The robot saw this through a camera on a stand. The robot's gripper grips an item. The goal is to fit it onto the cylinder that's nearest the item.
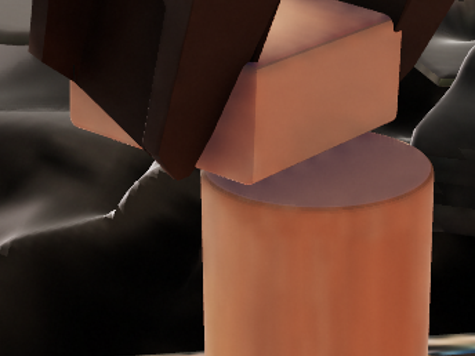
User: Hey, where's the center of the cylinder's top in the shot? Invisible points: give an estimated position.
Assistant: (317, 164)
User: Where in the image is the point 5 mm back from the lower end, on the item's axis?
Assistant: (236, 86)
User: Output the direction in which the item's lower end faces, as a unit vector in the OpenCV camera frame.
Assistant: [-0.05, 0.91, 0.40]
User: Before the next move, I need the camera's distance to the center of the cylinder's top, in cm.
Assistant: 21.2 cm
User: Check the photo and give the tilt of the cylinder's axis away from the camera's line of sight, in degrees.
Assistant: 69 degrees
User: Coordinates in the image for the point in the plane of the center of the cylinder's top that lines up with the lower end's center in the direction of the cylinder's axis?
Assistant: (235, 151)
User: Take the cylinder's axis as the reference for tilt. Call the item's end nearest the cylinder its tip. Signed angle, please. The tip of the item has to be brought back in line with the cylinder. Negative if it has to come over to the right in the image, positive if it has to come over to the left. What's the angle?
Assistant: -2°
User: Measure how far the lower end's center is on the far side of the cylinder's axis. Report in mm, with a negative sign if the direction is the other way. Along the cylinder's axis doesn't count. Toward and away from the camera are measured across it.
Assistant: +4.5
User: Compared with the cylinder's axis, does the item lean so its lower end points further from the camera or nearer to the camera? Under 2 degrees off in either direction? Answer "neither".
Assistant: neither
